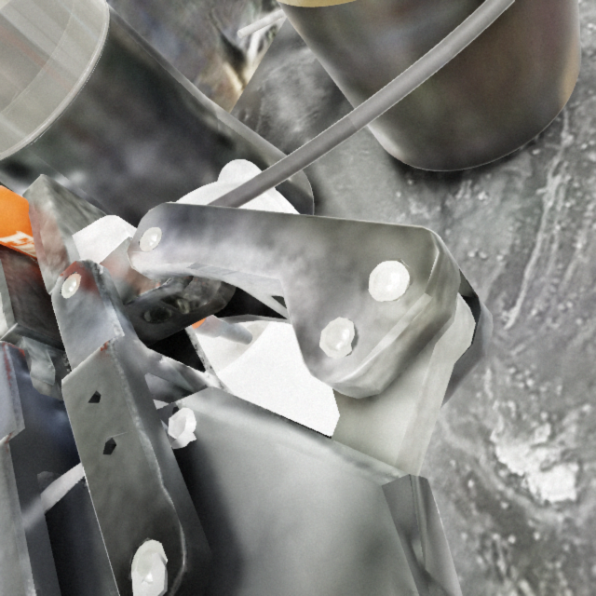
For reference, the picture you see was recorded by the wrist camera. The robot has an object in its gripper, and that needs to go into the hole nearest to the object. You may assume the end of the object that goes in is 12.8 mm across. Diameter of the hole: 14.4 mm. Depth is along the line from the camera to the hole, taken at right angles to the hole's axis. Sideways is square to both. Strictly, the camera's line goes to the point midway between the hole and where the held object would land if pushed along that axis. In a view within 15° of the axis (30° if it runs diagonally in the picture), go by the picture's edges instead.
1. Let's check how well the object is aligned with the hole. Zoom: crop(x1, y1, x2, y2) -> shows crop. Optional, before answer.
crop(180, 280, 300, 400)
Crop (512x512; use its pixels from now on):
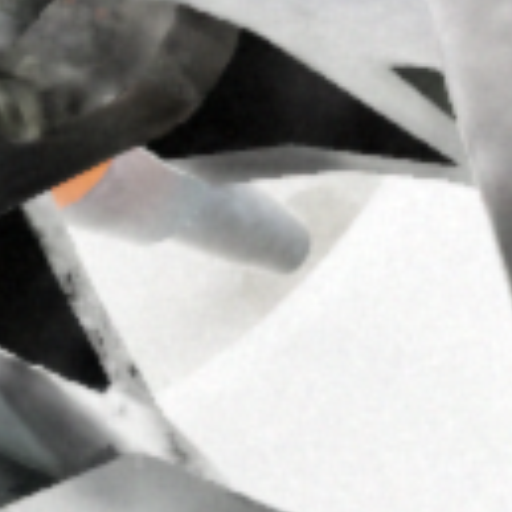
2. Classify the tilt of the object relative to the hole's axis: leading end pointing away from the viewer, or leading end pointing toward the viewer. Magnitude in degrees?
5 deg away
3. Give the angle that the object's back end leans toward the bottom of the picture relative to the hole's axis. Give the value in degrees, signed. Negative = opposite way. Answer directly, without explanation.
3
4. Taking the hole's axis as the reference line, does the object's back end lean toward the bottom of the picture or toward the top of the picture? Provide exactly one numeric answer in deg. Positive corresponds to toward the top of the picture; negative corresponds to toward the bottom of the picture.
-3
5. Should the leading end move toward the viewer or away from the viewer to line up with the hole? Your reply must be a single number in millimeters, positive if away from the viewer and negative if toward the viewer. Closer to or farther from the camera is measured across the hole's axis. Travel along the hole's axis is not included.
-0.3
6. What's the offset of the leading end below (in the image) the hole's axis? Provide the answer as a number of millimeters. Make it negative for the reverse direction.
-0.1
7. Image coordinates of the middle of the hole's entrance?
[308, 260]
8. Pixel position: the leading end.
[300, 253]
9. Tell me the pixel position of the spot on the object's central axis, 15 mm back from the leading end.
[206, 206]
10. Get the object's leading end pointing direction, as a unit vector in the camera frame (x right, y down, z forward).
[0.46, 0.32, 0.83]
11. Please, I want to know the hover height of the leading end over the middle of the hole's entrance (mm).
1.2
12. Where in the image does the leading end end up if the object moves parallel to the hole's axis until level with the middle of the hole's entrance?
[307, 257]
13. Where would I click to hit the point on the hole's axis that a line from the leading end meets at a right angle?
[301, 255]
